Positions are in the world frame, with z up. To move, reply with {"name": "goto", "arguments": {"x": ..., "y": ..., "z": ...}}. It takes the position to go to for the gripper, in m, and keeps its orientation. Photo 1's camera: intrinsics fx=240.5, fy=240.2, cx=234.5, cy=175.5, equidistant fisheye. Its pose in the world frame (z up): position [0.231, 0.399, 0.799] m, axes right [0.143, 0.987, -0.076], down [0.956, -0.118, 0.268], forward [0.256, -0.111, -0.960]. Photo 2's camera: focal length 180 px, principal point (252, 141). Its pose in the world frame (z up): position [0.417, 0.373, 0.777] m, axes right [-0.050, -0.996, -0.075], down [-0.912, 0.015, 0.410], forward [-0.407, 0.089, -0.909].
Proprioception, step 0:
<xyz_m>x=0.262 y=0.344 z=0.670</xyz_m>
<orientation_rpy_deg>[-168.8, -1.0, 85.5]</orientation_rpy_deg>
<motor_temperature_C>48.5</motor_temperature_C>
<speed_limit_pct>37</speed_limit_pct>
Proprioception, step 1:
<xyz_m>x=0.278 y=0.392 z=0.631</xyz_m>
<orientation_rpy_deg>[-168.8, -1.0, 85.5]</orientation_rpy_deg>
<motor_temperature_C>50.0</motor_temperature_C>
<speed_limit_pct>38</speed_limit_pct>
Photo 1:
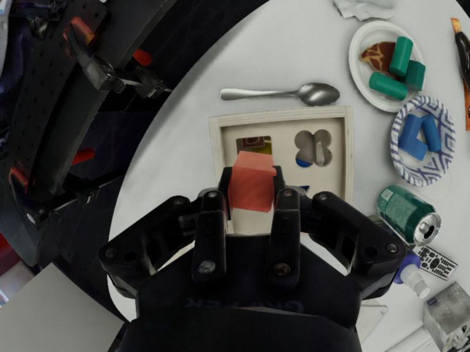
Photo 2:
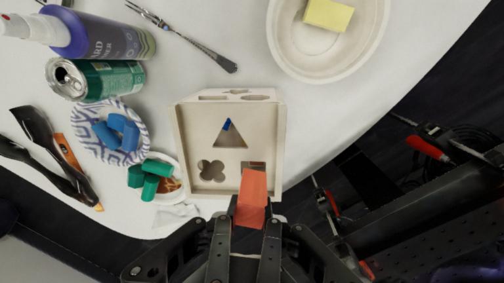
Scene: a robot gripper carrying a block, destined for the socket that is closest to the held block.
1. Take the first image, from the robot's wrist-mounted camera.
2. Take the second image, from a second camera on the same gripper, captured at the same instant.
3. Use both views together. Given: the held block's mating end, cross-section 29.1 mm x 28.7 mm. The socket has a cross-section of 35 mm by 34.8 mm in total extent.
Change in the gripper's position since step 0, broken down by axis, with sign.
x=0.016 y=0.048 z=-0.039
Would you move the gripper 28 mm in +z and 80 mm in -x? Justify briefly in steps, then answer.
Now at x=0.278 y=0.392 z=0.631
Move by x=-0.080 y=0.000 z=0.028
x: 0.278 - 0.080 = 0.198
y: 0.392 + 0.000 = 0.392
z: 0.631 + 0.028 = 0.659
Answer: {"name": "goto", "arguments": {"x": 0.198, "y": 0.392, "z": 0.659}}
